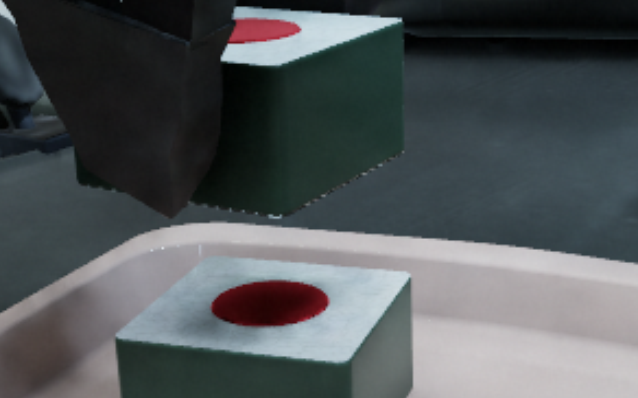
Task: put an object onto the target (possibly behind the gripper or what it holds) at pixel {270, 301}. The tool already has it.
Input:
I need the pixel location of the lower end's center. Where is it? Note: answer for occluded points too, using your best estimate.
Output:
(245, 169)
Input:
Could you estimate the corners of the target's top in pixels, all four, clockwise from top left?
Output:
(107, 336), (207, 252), (415, 269), (347, 362)
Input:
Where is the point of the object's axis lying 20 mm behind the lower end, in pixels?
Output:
(238, 38)
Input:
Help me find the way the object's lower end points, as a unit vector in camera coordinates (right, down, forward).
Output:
[0.03, 0.94, 0.33]
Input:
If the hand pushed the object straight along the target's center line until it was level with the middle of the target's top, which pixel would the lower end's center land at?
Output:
(253, 299)
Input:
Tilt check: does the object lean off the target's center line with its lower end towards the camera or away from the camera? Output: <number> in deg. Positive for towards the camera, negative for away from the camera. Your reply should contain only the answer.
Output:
-0.4
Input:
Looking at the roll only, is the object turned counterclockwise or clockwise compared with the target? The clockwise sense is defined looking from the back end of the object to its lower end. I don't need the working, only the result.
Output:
Clockwise
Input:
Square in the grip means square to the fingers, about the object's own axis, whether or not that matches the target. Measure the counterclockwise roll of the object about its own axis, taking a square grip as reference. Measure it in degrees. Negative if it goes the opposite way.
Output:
-7.2
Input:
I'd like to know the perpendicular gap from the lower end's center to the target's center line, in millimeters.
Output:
2.9 mm
